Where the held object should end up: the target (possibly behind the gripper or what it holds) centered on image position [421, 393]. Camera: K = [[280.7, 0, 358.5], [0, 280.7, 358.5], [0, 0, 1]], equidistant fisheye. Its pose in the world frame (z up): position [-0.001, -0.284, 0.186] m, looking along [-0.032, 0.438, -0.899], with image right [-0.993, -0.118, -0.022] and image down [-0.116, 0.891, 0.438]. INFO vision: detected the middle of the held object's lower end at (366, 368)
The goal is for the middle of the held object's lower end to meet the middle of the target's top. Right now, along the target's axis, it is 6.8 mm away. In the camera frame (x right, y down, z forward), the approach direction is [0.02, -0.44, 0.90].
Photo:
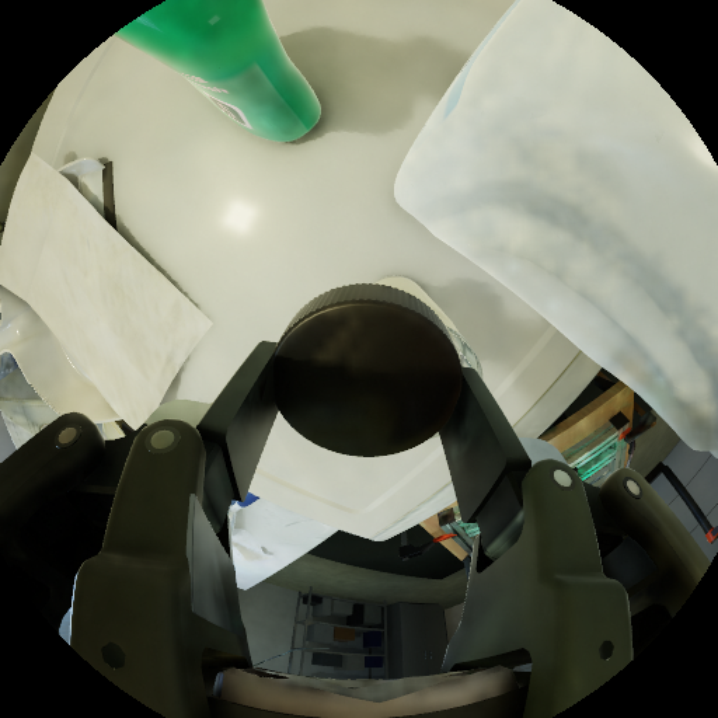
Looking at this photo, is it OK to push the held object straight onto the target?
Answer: Not yet. Tilt the held object's rear end 3° right and 5° towards the camera, pivoting on its leading end. Shift the held object 16 mm right and 17 mm away from the camera. Then guide it straight on.
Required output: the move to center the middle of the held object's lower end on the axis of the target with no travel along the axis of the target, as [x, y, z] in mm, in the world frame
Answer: [-20.5, 10.9, 0.0]
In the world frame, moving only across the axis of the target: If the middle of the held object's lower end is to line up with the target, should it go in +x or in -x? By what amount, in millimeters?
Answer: -x, 20 mm
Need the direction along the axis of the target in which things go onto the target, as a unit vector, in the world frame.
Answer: [0.00, 0.00, -1.00]
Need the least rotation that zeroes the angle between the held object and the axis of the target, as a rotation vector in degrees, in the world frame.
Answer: [6, -1, 0]
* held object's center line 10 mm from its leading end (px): (365, 389)
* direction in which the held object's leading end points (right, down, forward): [0.05, -0.52, 0.85]
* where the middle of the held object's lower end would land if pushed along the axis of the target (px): (366, 358)
